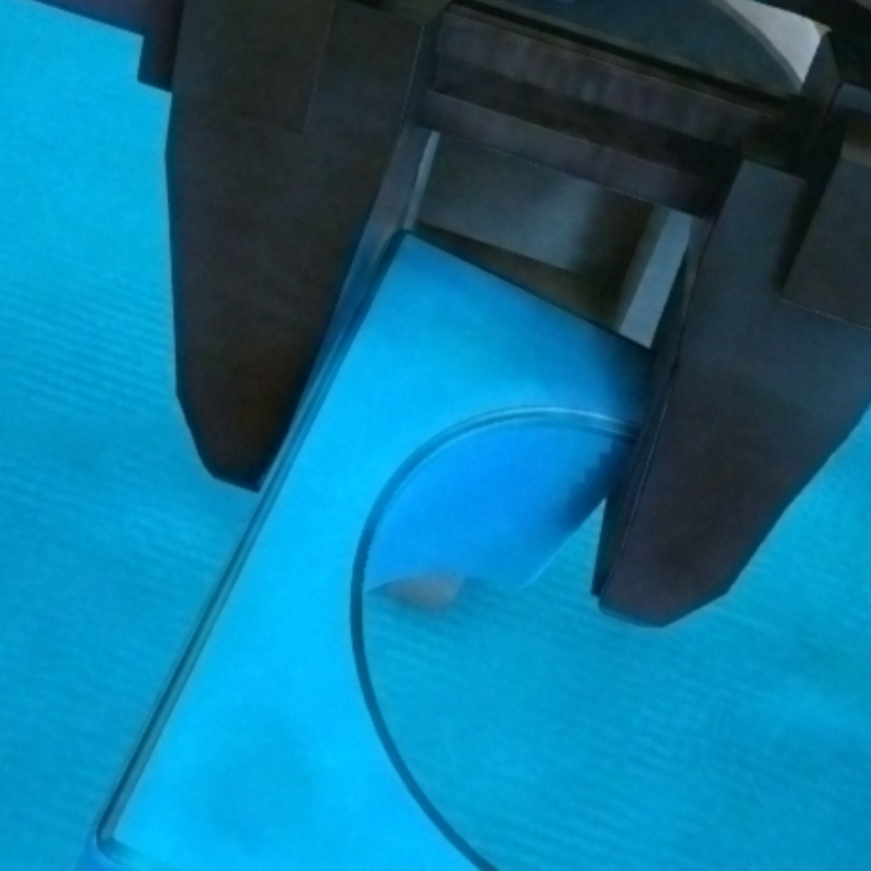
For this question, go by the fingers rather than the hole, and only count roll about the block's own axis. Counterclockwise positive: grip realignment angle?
+11°

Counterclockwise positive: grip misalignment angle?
-11°

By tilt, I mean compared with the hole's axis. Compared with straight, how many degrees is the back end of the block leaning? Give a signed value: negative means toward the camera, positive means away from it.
+7°

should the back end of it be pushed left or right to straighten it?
right

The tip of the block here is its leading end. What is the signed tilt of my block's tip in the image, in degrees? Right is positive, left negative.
3°

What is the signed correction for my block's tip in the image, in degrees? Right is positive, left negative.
-3°

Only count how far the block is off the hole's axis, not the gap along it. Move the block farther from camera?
Yes

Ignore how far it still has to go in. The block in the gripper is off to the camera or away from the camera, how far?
To the camera, 2 mm.

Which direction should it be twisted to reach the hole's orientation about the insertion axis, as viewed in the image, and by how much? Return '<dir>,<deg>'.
counterclockwise,9

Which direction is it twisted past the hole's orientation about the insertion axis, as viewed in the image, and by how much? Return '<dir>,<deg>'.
clockwise,9

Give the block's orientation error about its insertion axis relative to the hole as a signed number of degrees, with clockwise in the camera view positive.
9°
